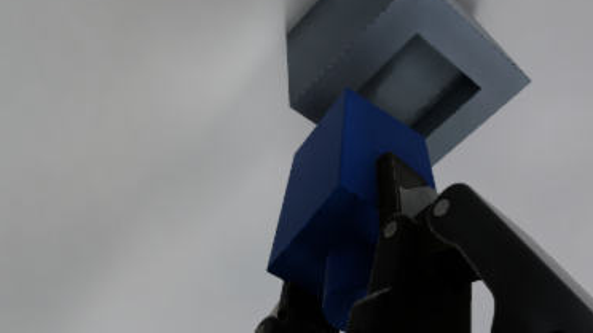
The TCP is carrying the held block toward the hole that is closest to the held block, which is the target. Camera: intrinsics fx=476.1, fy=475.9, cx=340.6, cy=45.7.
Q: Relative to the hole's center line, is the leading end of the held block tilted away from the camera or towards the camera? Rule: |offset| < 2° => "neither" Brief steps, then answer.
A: Leading end at [358, 145]
50 mm back along its center line: [357, 220]
If it were straight, that would be at [379, 231]
The difference has a component of 15.0 px towards the camera
At about 1.87 px/mm, that's 15.0 / 1.87 = 8.0 mm
Its back end leans asin(8.0 / 50) = 9° that way, so its leading end points away from the camera
=> Away
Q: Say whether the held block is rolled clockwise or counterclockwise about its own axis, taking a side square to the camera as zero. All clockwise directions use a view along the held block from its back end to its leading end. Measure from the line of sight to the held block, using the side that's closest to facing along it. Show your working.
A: Across its leading end, its midline runs from [319, 121] to [396, 169]
Square to the camera, that would run from [311, 144] to [406, 147]
So it's rolled about 34° clockwise
=> Clockwise
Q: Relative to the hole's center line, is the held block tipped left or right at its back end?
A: Left
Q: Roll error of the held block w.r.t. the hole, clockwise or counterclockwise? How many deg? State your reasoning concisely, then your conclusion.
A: Across its leading end, its midline runs from [319, 121] to [396, 169]
Matched to the hole, that would run from [323, 117] to [392, 173]
So it's rolled about 8° counterclockwise
=> Counterclockwise, 8°
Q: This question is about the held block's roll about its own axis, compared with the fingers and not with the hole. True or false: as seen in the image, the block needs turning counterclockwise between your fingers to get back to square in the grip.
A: False
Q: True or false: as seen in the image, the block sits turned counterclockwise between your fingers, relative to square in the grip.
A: True
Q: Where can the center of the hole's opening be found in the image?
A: [414, 95]
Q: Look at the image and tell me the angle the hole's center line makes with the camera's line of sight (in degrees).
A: 37°
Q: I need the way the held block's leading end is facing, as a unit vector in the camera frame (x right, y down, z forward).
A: [0.05, -0.36, 0.93]
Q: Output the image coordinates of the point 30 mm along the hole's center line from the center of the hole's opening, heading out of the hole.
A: [431, 132]
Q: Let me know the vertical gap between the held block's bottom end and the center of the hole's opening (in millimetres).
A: 23.6 mm
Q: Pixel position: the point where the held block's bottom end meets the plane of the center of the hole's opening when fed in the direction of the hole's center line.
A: [351, 116]
